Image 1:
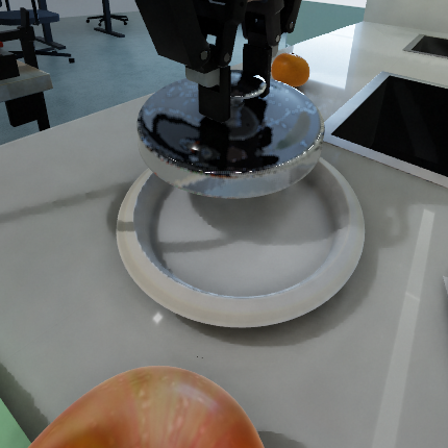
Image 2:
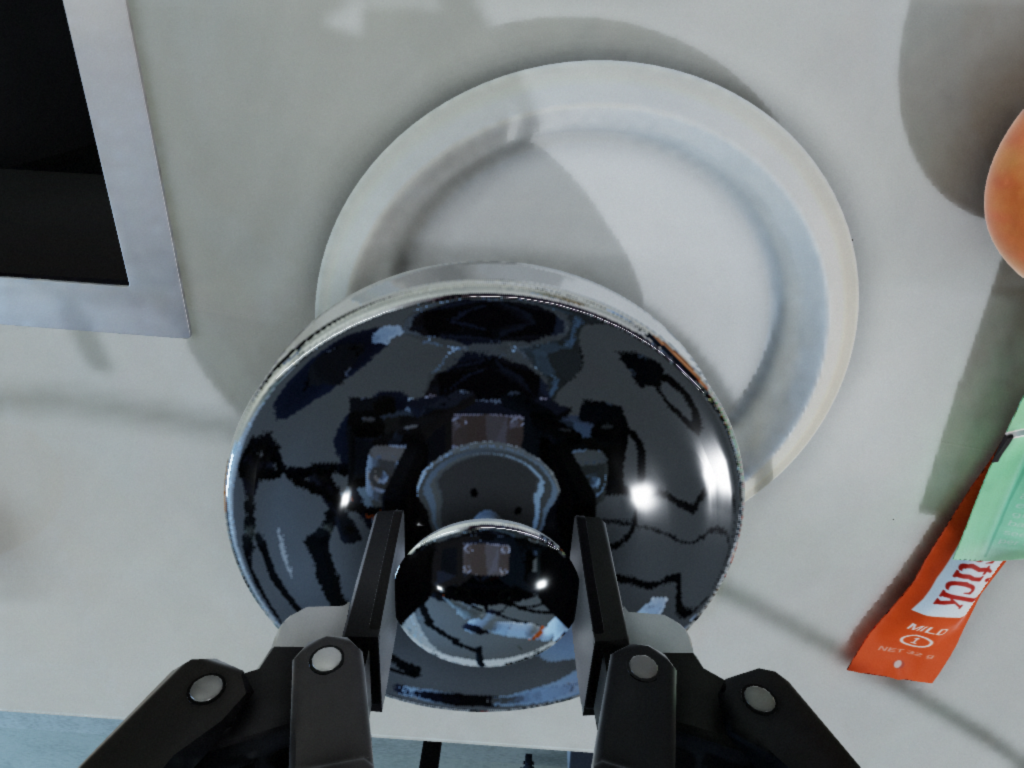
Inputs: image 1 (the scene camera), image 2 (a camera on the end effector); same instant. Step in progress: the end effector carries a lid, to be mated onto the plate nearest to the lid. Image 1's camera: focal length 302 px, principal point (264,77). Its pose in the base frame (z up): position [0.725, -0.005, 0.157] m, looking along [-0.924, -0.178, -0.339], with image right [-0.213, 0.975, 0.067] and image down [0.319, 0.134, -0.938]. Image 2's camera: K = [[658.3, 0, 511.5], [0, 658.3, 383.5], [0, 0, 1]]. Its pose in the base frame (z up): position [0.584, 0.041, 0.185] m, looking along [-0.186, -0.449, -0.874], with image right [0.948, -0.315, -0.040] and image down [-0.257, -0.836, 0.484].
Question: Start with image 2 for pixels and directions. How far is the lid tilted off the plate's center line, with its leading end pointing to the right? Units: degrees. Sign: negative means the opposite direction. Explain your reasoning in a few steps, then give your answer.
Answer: Leading end at (487,494)
30 mm back along its center line: (486,569)
If it were straight, that would be at (478,576)
The difference has a component of 8.7 px to the right
At about 4.32 px/mm, that's 8.7 / 4.32 = 2.0 mm
Its tail end leans asin(2.0 / 30) = 4° that way, so its leading end points to the left
So: -4

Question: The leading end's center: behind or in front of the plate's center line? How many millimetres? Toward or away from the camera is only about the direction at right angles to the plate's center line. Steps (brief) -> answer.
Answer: Image 2: leading end at (487,494), plate at (577,357)
Image 1: leading end at (233,130), plate at (246,193)
Let g be the gap along the axis, d the offset away from image 2's camera, and s the offset to the right in image 2
s ≈ -23.9 mm
In image 2 it looks 34.6 mm out along the axis: 0.45 g + 0.88 d + 0.13 s = 34.6
In image 1 it looks 43.2 mm out along the axis: 0.75 g + 0.35 d - 0.56 s = 43.2
Solving: g = 26.0 mm, d = 29.6 mm
So: 29.6 mm behind

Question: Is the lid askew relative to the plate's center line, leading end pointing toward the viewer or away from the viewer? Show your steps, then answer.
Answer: If it were straight, the lid would be seen about 39° from end-on
It's seen about 34° from end-on
Its tail end leans 39 - 34 = 5° toward the viewer, so its leading end points away from the viewer
So: Away
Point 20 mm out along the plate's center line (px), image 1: (247,168)
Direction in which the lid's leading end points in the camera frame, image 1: [-0.09, 0.90, 0.42]
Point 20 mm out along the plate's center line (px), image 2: (580,392)
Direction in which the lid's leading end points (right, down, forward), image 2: [-0.03, -0.42, 0.91]
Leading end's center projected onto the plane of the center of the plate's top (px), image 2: (493,440)
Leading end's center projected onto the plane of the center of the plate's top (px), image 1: (232,160)

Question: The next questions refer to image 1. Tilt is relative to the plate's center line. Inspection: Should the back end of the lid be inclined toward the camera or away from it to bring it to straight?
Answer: The back end should be inclined 5° away from the camera.

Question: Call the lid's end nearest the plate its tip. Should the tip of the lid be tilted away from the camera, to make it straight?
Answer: No

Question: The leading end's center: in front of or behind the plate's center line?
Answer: Behind

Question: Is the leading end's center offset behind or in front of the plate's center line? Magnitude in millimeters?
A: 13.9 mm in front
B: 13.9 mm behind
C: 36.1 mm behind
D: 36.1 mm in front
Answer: C
